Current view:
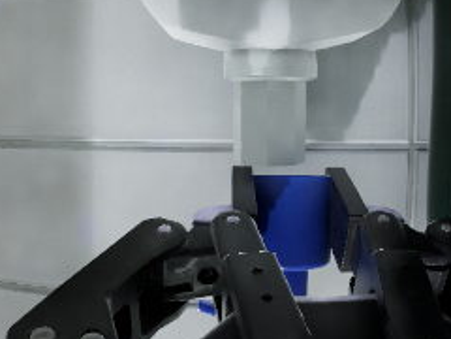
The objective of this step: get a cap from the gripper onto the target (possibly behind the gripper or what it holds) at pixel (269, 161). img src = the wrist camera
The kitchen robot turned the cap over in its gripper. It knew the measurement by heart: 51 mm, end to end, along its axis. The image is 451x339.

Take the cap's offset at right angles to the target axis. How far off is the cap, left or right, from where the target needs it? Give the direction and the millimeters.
7.4 mm right
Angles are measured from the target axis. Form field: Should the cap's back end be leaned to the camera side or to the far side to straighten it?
The back end should be leaned 10° to the far side.
